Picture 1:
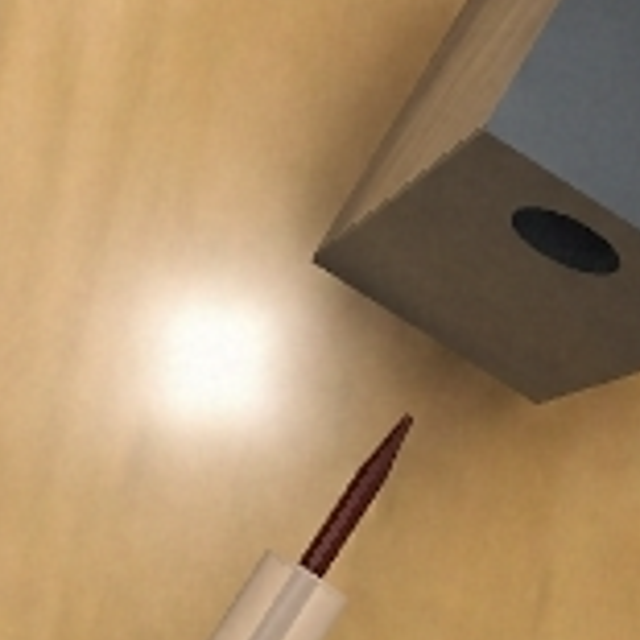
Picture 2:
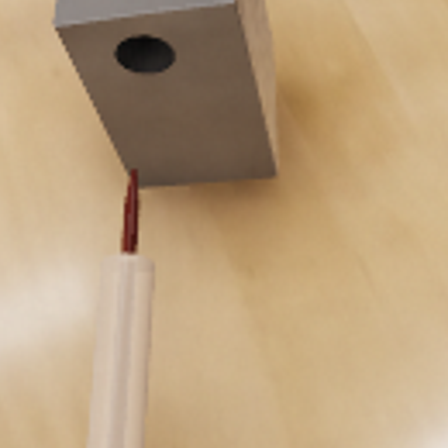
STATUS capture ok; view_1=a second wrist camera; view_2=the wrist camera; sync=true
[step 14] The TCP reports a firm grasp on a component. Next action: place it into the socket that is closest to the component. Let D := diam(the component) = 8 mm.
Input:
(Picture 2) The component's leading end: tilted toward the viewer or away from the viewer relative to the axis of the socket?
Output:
Toward
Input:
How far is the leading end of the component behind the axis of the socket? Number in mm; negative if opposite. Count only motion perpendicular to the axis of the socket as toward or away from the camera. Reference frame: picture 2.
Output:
7
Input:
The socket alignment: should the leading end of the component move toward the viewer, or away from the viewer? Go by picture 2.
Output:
Toward
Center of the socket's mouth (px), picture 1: x=565, y=241
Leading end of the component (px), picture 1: x=409, y=416
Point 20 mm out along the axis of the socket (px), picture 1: x=446, y=445
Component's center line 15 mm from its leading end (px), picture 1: x=313, y=565
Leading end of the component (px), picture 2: x=134, y=169
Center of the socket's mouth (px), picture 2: x=144, y=55
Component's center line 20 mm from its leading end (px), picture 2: x=126, y=289
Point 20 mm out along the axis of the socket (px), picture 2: x=138, y=157
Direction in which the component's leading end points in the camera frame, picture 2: [0.07, -0.95, 0.30]
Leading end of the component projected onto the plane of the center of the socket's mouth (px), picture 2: x=139, y=80
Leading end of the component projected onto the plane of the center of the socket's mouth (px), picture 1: x=511, y=242
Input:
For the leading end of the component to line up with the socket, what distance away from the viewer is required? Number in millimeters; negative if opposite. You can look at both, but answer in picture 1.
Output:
-5
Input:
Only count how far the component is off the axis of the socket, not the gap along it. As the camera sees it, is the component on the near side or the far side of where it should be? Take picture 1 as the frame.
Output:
the far side
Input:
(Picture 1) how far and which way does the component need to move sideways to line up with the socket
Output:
4 mm right
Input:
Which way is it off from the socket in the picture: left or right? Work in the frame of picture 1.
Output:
Left
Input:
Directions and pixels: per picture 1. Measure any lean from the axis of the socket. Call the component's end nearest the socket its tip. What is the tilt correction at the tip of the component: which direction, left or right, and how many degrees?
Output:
Left, 2°
